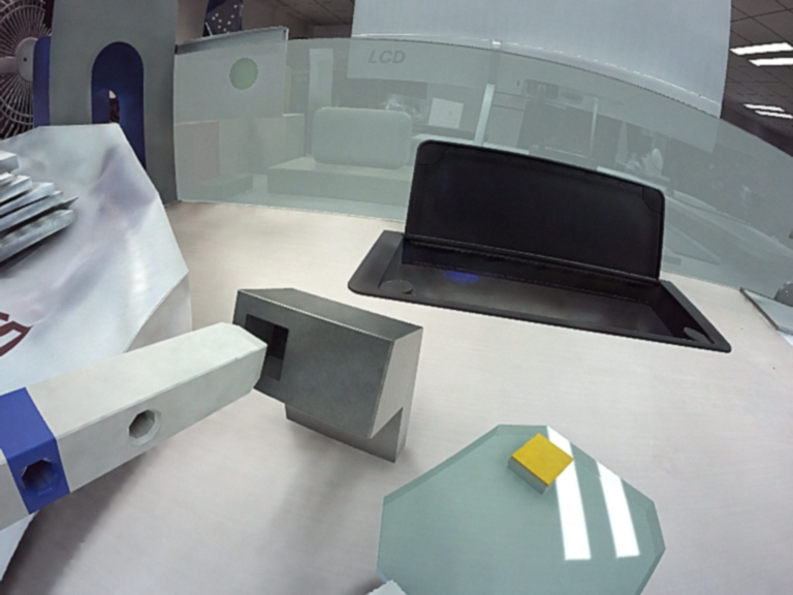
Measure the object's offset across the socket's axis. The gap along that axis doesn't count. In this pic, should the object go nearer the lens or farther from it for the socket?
Nearer

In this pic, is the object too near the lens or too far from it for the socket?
Too far

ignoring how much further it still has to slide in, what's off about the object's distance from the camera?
it's too far

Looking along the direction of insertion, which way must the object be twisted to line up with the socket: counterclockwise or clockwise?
counterclockwise

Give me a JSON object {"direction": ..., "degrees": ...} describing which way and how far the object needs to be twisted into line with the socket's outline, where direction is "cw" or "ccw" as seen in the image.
{"direction": "ccw", "degrees": 11}

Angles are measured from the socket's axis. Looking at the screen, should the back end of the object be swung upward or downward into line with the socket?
upward

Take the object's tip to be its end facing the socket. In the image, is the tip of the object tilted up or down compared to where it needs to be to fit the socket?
up

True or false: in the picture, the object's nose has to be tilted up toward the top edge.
False

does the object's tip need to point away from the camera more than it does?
yes

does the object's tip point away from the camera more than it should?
no

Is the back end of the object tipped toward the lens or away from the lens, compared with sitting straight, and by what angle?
Away from the lens, 4°
